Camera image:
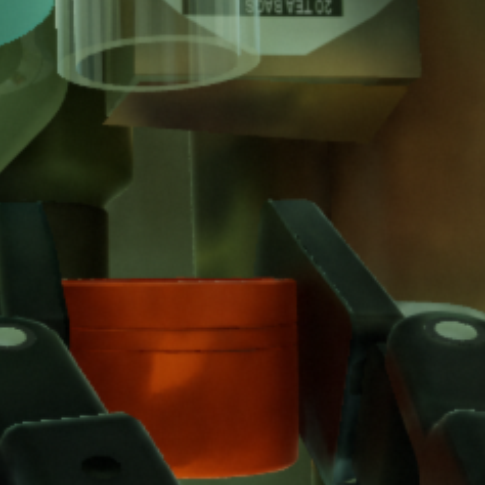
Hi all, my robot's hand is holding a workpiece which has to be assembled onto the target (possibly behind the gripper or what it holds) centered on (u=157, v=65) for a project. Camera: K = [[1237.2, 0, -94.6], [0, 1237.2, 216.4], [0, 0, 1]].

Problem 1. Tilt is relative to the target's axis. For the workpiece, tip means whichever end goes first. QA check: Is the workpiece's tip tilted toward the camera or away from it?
The tip is tilted 7.1° toward the camera.
